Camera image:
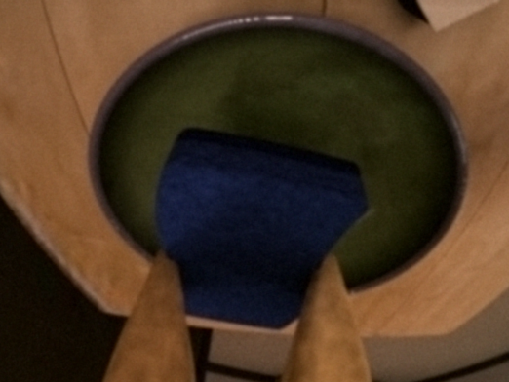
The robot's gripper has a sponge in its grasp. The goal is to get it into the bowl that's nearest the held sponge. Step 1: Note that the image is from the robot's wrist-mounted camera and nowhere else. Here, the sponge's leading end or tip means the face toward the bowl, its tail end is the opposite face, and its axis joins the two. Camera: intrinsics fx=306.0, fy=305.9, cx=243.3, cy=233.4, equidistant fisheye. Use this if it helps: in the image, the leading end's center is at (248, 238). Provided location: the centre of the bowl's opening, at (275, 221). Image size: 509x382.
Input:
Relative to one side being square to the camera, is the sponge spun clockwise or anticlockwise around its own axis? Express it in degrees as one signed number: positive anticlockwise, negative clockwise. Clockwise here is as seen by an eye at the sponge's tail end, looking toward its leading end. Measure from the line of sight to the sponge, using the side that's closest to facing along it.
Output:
-2
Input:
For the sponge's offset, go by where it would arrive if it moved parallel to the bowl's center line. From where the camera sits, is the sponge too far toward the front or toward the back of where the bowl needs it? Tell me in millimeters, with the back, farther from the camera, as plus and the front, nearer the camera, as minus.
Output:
-8 mm
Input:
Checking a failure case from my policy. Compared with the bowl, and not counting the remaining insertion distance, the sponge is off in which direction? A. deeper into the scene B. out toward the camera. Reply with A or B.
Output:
B
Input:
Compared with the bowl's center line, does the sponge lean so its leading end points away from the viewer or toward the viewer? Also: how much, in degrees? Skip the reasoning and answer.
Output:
away, 1 degree
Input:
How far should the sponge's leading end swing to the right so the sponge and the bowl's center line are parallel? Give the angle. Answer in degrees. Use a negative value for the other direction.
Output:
0
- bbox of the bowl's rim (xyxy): [93, 25, 462, 301]
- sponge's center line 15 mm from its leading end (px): (244, 265)
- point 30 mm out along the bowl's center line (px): (272, 269)
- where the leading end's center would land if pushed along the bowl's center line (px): (251, 208)
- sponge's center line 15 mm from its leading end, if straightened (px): (244, 265)
